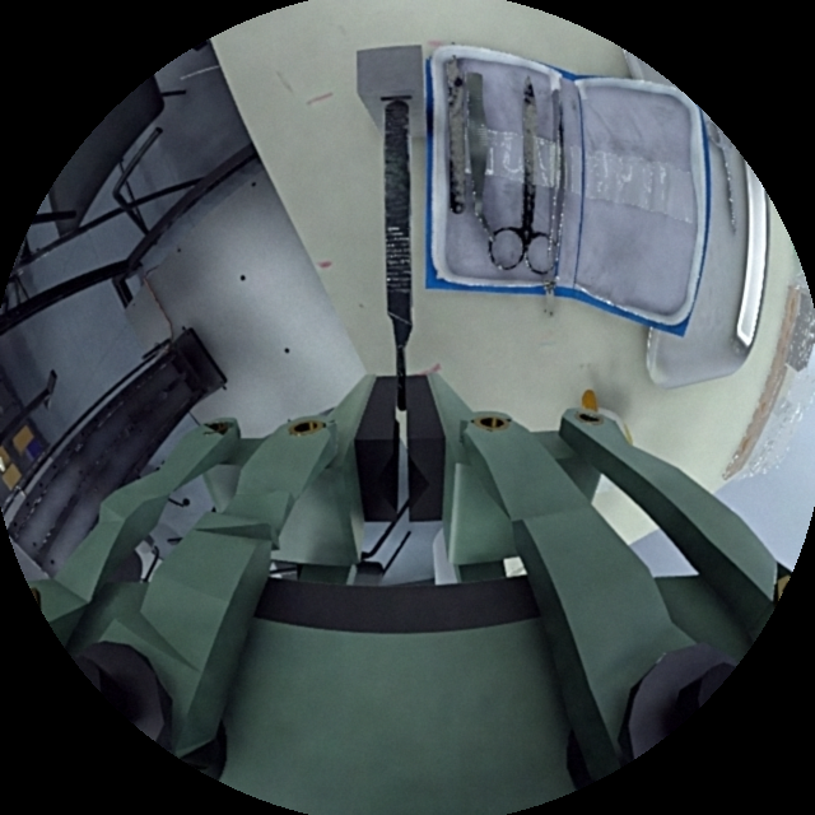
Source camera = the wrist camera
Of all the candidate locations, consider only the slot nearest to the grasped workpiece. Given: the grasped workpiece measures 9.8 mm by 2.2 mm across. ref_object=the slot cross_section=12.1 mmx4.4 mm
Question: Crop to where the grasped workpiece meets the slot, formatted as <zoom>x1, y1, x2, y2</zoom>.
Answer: <zoom>320, 70, 450, 200</zoom>
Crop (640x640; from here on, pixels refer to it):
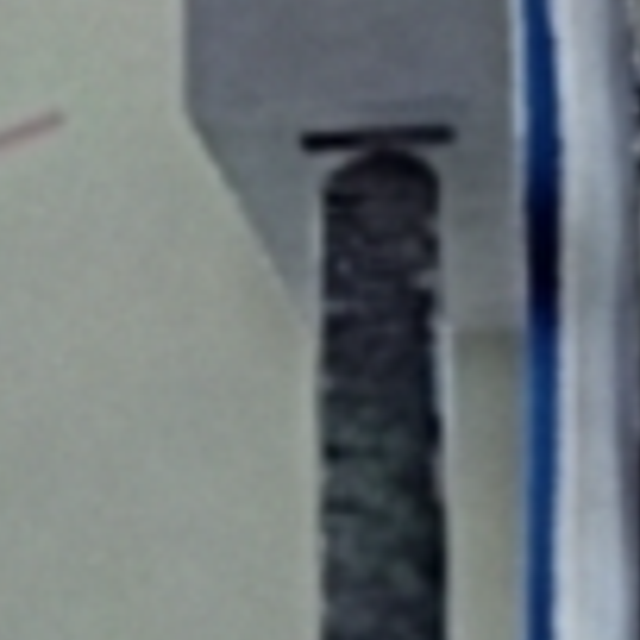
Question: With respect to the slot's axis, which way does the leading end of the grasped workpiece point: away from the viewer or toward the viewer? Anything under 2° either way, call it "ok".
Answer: Away
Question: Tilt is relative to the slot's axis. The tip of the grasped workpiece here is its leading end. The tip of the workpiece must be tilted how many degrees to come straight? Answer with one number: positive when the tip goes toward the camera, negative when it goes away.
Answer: +18°
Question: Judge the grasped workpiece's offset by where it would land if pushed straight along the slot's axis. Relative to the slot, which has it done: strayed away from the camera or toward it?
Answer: away
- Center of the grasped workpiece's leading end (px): (379, 156)
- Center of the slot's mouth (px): (376, 138)
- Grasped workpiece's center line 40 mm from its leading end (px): (385, 523)
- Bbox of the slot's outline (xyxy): [295, 123, 456, 154]
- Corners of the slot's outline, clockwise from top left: (295, 134), (453, 123), (456, 144), (303, 154)
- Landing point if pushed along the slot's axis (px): (379, 149)
